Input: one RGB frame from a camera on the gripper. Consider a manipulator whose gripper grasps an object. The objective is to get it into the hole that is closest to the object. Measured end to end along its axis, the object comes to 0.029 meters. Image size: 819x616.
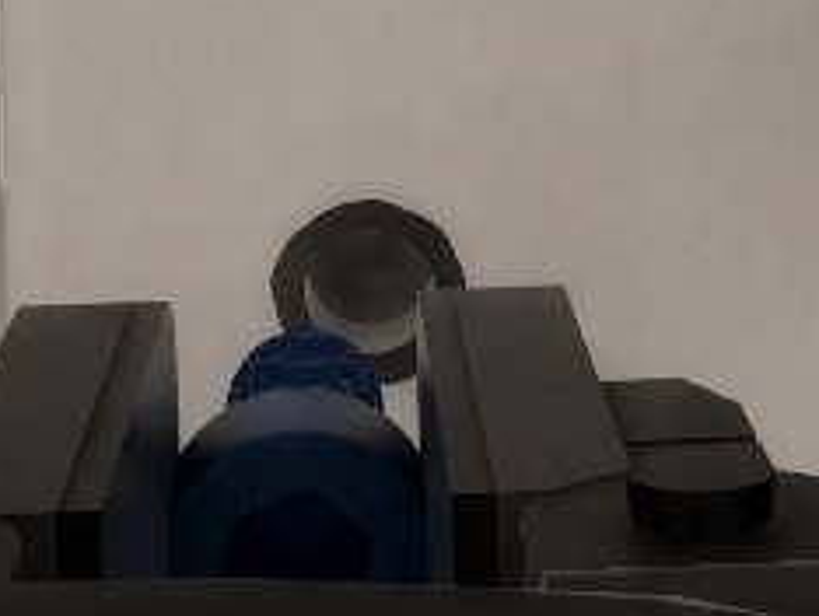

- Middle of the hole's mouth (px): [369, 292]
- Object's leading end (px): [305, 405]
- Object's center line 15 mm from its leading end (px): [302, 486]
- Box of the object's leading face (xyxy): [227, 328, 384, 482]
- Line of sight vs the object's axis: 15°
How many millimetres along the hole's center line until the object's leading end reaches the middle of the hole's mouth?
Unclear when looking along the axis: about 40 to 63 mm. A look from the side would help.
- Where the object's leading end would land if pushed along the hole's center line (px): [323, 218]
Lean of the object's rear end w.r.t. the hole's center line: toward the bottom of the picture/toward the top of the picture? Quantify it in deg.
1° down
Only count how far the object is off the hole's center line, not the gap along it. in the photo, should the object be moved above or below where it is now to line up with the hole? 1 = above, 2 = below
2
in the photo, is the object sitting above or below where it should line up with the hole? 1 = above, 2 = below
1
